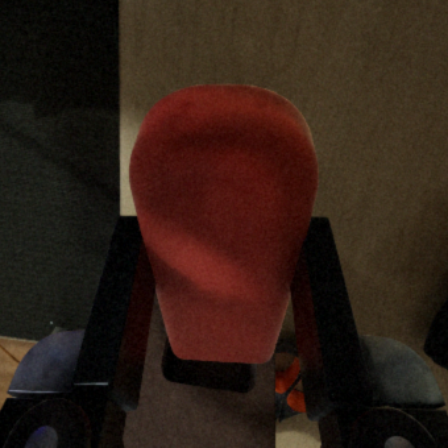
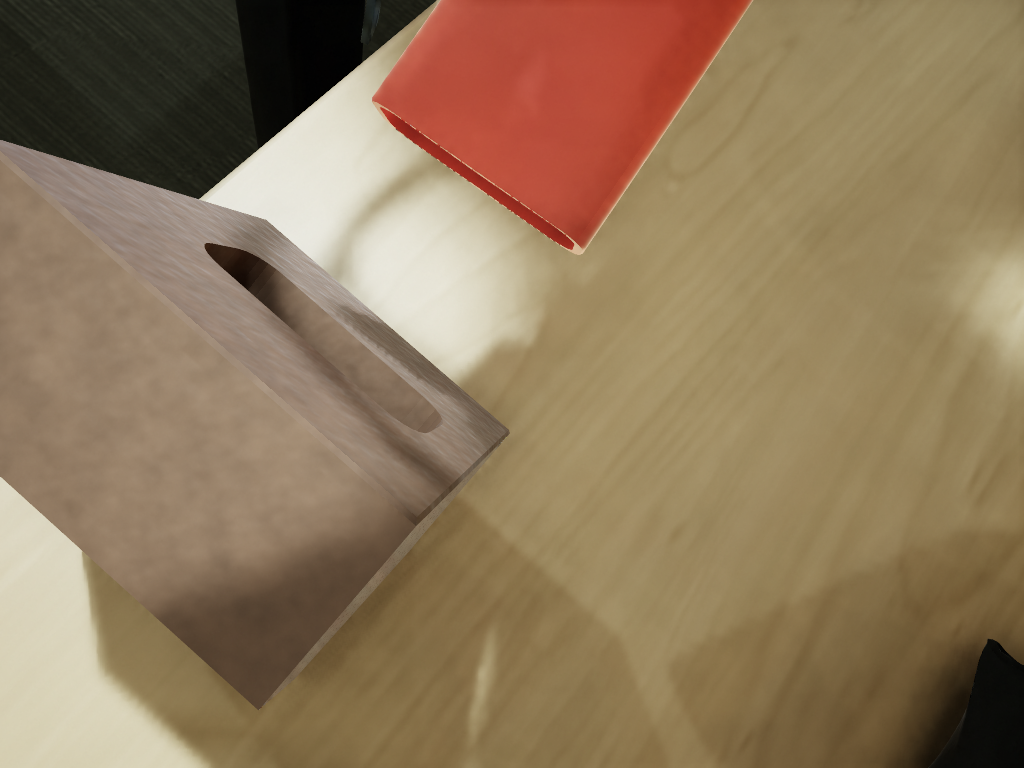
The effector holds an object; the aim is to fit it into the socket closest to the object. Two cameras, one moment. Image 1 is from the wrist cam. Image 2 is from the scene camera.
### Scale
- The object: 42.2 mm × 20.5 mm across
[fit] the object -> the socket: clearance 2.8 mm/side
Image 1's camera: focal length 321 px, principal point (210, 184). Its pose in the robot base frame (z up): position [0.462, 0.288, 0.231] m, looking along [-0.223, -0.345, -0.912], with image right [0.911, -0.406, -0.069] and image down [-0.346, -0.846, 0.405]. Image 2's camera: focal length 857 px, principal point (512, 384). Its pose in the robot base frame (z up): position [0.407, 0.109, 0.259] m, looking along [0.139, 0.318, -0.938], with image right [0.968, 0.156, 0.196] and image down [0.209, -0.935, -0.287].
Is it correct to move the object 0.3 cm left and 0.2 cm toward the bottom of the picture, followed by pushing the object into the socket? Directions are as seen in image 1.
Not yet. Swing the object's rear end 5 deg right and 6 deg toward the bottom of the picture, pivoting on its leading end. Turn it 4 deg clockwise, as seen from its rear end. Then make that move, and push it straight in.
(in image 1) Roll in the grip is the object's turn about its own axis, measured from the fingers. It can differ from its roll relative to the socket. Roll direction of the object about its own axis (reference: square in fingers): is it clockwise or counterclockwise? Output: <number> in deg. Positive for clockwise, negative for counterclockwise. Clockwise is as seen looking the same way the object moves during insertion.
1
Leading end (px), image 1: (222, 335)
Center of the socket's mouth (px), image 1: (210, 357)
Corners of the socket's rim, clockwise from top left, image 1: (168, 323), (258, 337), (256, 395), (158, 380)
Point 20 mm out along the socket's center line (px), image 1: (213, 349)
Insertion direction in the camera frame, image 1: [-0.06, 0.61, 0.79]
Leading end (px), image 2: (478, 182)
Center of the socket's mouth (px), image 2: (329, 336)
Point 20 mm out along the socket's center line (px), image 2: (403, 245)
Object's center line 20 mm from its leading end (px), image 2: (546, 83)
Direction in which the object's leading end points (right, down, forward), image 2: [-0.57, 0.82, 0.04]
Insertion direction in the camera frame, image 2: [-0.64, 0.75, 0.13]
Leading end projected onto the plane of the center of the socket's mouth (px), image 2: (345, 345)
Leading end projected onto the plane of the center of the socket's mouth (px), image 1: (215, 352)
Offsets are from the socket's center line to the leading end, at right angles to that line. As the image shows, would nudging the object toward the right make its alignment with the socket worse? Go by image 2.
Yes
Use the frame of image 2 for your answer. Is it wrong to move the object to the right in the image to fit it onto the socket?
Yes
